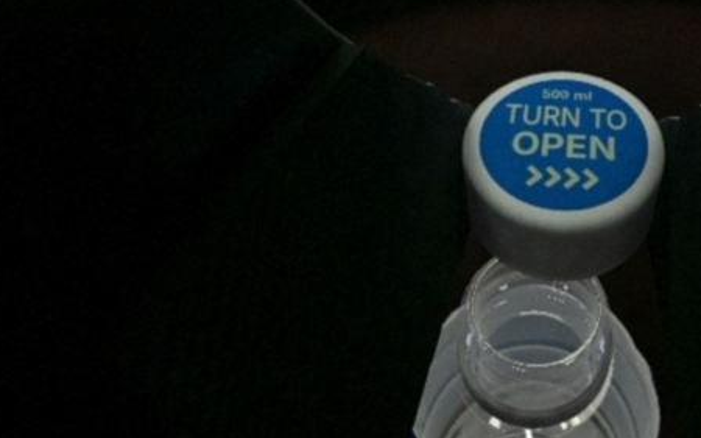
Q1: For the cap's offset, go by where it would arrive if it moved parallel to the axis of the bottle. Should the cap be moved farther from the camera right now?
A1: No
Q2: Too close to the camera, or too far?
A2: Too far.
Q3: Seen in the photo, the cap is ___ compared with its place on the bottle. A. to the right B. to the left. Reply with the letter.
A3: A
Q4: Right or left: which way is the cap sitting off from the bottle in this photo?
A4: right
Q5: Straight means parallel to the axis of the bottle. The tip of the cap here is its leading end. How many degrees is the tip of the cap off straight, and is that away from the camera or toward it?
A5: 5°, away from the camera
